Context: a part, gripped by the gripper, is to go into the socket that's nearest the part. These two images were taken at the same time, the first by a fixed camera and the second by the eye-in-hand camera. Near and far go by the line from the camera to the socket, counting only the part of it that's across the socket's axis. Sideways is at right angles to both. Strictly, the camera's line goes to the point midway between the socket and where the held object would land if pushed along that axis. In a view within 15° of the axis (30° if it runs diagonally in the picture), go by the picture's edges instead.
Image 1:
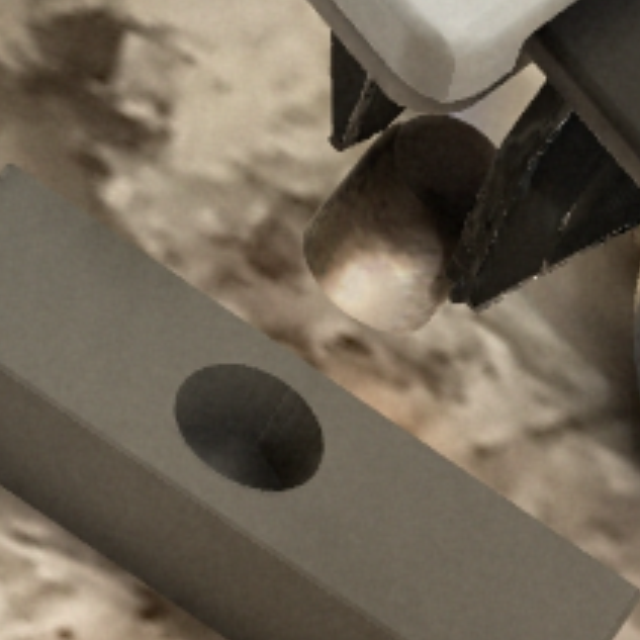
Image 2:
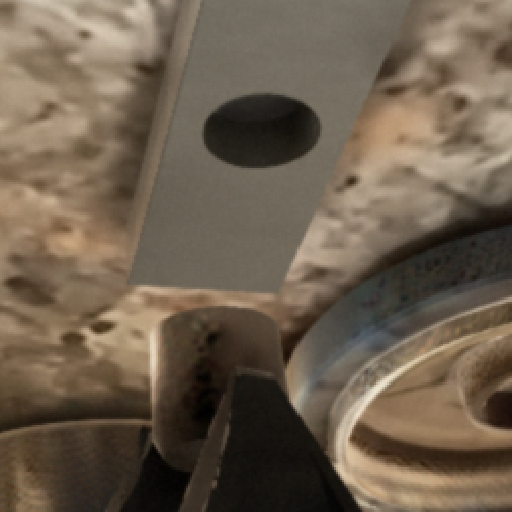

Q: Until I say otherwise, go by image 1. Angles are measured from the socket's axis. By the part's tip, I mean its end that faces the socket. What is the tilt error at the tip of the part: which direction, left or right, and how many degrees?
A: Left, 6.1°

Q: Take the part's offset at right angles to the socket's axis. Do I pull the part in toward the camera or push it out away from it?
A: Push it out away from the camera, 9.3 mm.

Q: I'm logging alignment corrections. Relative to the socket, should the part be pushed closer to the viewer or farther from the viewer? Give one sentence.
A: It should be pushed farther from the viewer.

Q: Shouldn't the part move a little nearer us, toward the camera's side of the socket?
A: No
